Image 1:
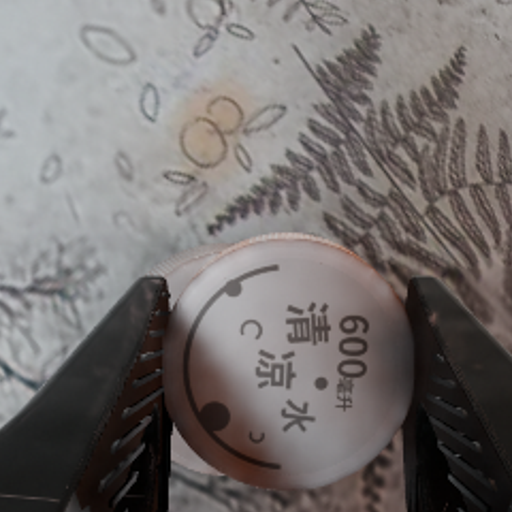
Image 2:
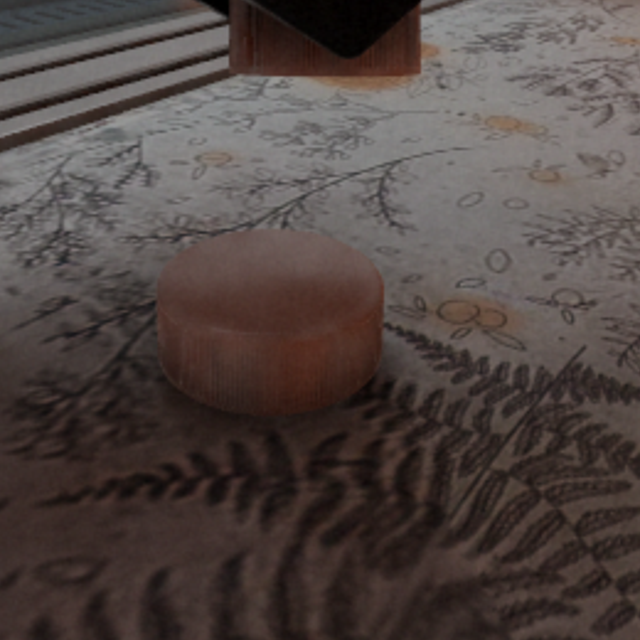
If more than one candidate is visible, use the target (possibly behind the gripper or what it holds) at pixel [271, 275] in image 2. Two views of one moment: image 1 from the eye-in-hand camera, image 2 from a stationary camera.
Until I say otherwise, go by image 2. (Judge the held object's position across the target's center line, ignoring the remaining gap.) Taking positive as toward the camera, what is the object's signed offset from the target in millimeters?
-3.2 mm
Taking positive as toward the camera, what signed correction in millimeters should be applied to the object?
+3.2 mm
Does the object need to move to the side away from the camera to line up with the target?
No
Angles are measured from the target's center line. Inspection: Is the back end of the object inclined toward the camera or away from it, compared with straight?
The back end is inclined 14° away from the camera.
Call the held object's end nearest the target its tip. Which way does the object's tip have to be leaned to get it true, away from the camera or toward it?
Away
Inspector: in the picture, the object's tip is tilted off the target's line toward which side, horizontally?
Right
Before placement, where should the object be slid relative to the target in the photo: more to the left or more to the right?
It should be slid more to the left.
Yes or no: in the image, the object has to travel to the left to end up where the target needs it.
Yes
